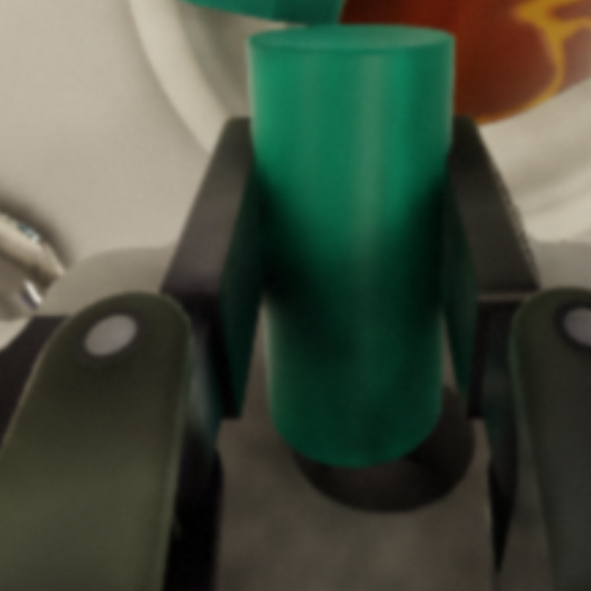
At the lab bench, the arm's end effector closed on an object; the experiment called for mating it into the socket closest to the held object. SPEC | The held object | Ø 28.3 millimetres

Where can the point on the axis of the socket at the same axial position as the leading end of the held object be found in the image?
[382, 387]
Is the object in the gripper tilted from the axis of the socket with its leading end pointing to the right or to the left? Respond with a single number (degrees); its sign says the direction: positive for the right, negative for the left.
0
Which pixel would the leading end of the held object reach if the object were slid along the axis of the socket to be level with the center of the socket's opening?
[355, 434]
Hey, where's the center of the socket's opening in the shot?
[381, 426]
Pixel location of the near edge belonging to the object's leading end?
[352, 470]
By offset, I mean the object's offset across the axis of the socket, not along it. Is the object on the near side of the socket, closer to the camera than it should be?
Yes
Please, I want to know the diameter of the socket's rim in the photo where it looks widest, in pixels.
186 px
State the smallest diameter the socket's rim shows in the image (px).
149 px
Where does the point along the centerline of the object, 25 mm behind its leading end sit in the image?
[353, 259]
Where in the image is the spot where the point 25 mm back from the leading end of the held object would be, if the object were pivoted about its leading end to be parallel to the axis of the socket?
[354, 260]
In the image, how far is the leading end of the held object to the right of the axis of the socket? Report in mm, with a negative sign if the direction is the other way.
-4.5
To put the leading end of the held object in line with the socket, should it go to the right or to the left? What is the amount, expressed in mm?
Right, 4.5 mm
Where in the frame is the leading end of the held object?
[355, 395]
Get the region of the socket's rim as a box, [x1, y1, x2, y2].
[289, 363, 475, 512]
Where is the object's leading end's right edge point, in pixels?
[441, 395]
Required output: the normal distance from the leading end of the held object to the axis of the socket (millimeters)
4.9 mm
